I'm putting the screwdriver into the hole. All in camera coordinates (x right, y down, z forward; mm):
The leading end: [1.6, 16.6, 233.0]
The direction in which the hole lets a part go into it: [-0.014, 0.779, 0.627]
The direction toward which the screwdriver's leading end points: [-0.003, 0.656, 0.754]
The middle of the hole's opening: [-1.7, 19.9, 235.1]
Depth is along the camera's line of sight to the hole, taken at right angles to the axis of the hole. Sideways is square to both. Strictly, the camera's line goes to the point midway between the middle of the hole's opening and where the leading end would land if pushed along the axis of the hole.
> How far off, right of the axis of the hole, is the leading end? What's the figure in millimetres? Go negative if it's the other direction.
3
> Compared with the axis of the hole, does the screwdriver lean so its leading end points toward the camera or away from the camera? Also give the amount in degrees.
away, 10 deg
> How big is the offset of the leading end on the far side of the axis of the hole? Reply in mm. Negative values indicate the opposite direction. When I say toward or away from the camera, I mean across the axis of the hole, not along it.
0
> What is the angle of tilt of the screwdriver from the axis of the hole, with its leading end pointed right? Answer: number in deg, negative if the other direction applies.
1
